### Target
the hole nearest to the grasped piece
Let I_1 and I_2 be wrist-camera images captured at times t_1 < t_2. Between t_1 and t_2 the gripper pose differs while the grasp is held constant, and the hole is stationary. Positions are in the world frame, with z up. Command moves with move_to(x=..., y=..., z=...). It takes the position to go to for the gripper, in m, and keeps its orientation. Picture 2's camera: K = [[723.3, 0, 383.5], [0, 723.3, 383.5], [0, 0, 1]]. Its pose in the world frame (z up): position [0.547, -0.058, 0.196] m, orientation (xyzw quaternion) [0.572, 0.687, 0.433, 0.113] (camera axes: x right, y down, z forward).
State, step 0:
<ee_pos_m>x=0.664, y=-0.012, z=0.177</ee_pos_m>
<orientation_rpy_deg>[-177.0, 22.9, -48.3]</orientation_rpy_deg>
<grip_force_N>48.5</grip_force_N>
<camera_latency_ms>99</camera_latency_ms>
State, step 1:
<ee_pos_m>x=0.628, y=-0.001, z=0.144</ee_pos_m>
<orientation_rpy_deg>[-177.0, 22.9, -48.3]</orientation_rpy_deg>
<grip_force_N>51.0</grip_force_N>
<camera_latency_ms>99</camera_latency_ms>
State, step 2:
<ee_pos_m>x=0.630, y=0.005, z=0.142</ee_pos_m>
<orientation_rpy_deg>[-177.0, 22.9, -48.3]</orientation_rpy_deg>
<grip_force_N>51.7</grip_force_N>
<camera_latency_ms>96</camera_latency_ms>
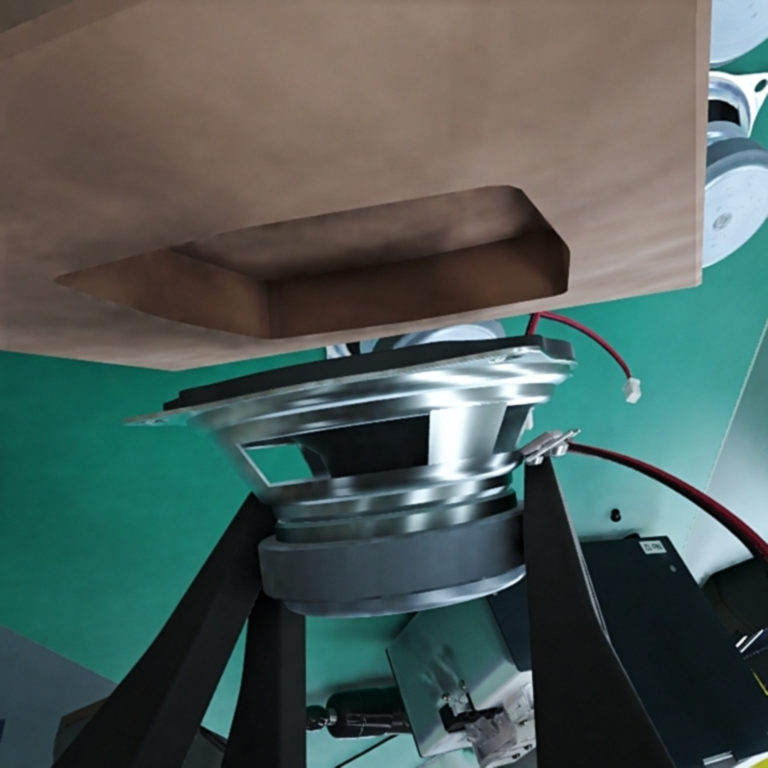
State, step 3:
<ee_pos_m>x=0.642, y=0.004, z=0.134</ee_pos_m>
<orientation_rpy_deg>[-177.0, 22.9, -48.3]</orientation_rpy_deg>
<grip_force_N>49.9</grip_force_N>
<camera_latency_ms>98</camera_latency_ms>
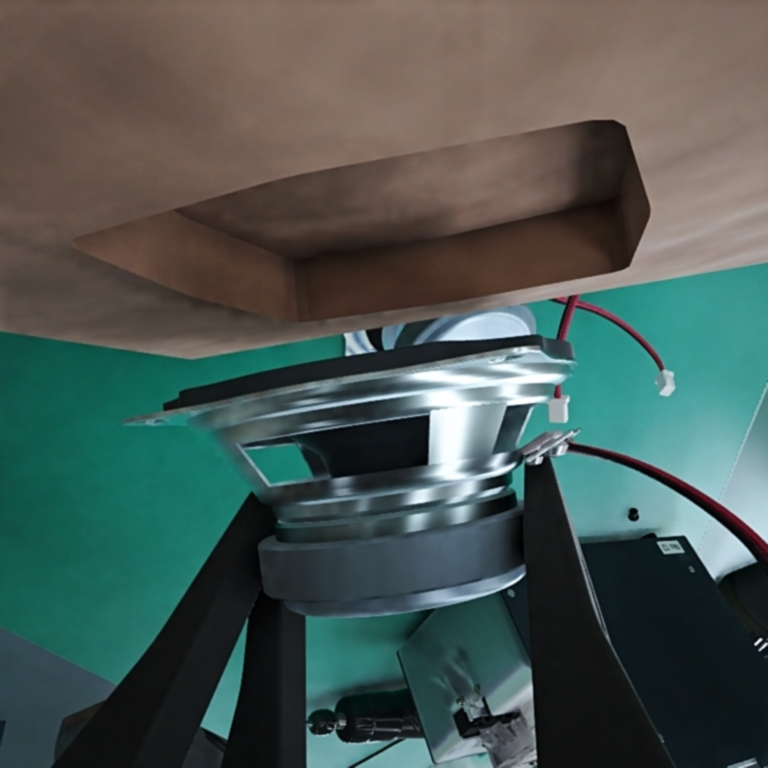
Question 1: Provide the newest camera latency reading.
98 ms
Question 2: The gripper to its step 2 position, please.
move_to(x=0.630, y=0.005, z=0.142)
